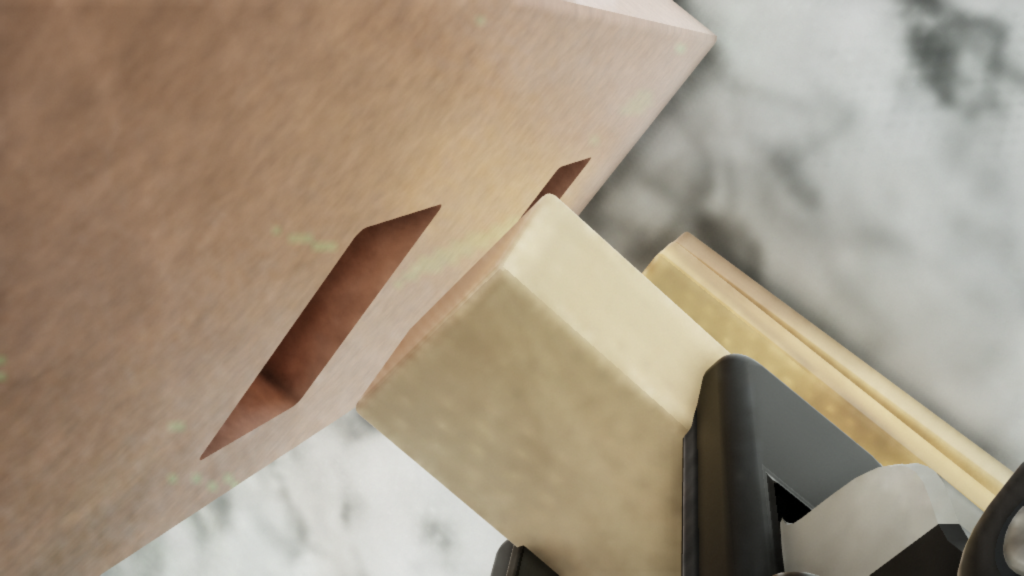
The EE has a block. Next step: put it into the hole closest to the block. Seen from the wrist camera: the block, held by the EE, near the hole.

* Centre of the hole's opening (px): x=324, y=328
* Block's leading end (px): x=448, y=300
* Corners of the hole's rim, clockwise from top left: x=360, y=229, x=444, y=203, x=297, y=403, x=195, y=463
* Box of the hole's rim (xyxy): [195, 203, 444, 463]
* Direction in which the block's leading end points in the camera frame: [-0.74, -0.66, -0.13]
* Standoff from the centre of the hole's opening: 8.2 mm
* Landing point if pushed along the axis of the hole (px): x=385, y=245

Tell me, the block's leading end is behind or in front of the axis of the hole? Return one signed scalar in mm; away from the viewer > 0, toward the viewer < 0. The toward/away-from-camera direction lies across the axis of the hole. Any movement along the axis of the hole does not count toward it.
-4.4

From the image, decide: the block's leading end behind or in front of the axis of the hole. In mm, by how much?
4.4 mm in front

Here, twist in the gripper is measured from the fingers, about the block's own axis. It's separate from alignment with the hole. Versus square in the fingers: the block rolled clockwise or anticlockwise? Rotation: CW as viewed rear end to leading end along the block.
Anticlockwise

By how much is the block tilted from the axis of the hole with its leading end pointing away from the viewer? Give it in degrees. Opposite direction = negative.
-14.2

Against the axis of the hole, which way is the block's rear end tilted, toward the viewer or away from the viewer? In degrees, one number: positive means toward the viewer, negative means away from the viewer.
-14.2

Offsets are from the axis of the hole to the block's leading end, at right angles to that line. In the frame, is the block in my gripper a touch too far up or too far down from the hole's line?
up

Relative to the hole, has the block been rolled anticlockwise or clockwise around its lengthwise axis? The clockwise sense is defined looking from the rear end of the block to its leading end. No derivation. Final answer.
Anticlockwise
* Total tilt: 14.2°
